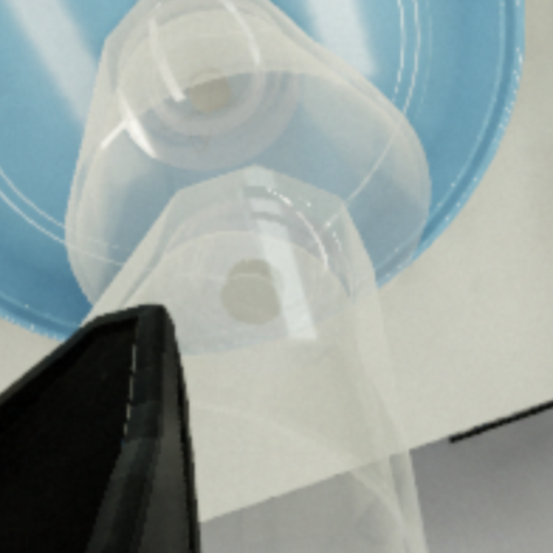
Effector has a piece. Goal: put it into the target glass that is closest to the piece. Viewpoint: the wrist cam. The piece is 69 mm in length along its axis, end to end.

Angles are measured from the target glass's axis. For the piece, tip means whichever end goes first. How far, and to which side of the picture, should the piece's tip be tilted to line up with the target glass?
18° to the left

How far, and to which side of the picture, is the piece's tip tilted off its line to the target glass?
18° to the right

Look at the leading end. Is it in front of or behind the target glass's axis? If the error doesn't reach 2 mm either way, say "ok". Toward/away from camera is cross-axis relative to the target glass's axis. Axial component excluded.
ok

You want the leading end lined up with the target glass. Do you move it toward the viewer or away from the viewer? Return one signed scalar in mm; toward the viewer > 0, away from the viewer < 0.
1.0

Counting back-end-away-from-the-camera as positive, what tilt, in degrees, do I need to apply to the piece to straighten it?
8 degrees

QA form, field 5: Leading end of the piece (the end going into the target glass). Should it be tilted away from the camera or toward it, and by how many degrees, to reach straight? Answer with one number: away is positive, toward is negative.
-8°

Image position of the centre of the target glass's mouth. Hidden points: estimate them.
(252, 231)

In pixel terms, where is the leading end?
(261, 257)

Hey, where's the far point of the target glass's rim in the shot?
(288, 345)

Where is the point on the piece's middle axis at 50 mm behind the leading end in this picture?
(218, 446)

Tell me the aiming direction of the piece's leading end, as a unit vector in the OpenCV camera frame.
[0.19, -0.52, 0.84]

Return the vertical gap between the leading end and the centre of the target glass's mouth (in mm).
8.0 mm

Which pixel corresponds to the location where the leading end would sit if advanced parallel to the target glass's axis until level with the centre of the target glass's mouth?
(253, 234)

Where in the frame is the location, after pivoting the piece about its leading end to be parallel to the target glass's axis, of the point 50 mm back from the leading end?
(324, 457)

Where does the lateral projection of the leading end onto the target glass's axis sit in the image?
(259, 254)
